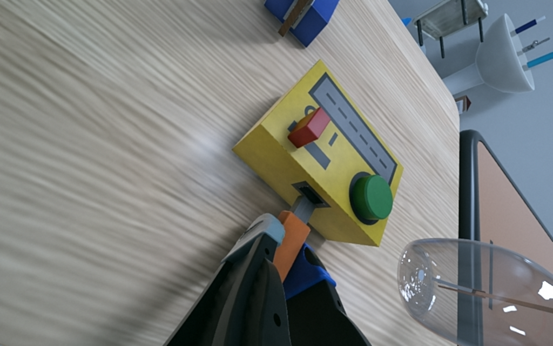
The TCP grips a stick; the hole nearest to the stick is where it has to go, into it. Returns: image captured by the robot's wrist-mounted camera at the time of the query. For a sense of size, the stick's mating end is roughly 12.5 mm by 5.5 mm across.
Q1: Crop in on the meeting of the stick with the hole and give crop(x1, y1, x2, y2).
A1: crop(240, 170, 340, 270)
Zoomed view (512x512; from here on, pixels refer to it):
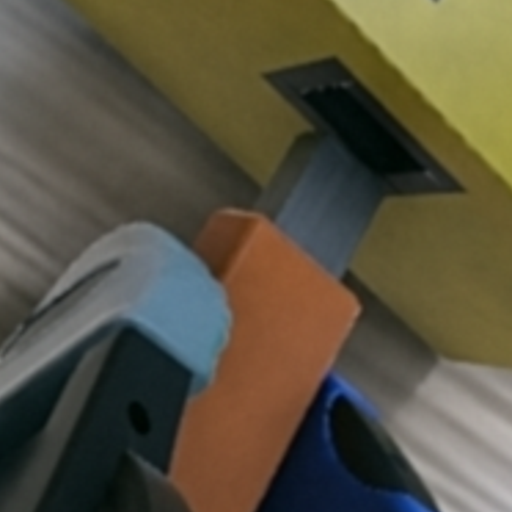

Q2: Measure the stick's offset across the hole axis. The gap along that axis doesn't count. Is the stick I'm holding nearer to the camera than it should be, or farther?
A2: It's farther than it should be.

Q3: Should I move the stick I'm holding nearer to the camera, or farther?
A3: I should move it nearer.

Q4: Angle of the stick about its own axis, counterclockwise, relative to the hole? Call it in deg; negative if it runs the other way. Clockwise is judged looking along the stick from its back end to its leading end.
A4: -4

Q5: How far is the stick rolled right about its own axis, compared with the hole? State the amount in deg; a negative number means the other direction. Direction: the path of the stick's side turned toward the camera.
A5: 4

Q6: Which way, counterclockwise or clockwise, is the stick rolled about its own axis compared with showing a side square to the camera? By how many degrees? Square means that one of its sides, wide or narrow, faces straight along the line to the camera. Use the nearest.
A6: Clockwise, 35°

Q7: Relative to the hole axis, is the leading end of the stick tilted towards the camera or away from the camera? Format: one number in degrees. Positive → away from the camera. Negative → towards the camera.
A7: -6

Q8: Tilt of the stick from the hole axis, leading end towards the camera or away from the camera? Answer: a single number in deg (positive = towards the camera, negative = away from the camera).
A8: 6

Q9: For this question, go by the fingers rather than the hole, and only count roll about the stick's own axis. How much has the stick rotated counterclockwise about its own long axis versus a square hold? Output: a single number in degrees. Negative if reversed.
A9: 0

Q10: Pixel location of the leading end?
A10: [345, 156]

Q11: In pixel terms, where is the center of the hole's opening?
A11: [361, 131]

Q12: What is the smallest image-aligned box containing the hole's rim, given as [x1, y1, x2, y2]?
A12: [301, 87, 422, 172]

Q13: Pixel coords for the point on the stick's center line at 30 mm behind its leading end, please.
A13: [223, 373]

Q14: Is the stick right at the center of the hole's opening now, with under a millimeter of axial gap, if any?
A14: Yes

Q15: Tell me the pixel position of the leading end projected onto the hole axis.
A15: [358, 137]

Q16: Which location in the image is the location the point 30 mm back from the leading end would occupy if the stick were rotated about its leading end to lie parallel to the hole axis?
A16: [225, 368]

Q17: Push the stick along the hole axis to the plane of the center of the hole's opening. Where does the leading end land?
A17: [349, 151]

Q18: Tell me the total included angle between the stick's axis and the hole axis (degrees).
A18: 6°
